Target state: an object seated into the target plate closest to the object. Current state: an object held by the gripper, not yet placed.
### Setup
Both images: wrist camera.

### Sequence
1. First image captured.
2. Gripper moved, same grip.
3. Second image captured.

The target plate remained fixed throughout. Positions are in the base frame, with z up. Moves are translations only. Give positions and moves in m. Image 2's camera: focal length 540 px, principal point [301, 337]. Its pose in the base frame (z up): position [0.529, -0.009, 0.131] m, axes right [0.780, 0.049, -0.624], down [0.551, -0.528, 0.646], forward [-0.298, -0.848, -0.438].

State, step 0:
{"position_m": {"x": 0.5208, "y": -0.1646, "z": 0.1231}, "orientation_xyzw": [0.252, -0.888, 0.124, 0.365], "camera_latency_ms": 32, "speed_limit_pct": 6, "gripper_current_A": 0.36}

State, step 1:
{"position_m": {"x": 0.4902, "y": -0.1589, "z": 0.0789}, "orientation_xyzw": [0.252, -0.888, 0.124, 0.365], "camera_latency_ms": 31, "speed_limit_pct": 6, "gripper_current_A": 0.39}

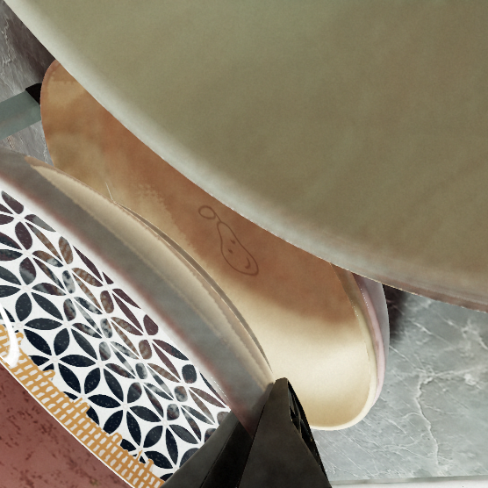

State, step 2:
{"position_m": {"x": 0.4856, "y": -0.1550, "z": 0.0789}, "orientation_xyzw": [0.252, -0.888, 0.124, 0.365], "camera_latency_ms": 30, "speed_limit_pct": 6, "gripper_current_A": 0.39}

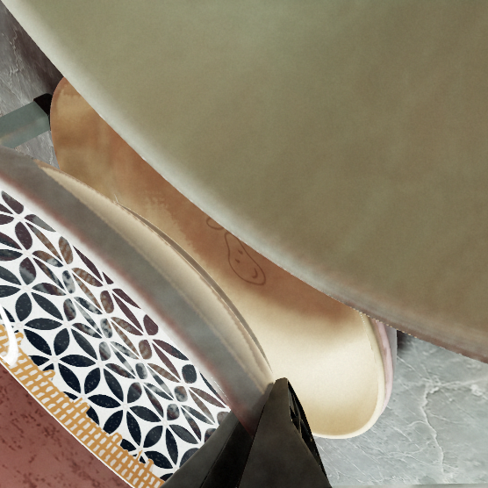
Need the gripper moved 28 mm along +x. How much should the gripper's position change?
{"x": 0.0280, "y": 0.0000, "z": 0.0000}
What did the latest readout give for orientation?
[0.252, -0.888, 0.124, 0.365]
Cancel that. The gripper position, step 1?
{"x": 0.4902, "y": -0.1589, "z": 0.0789}
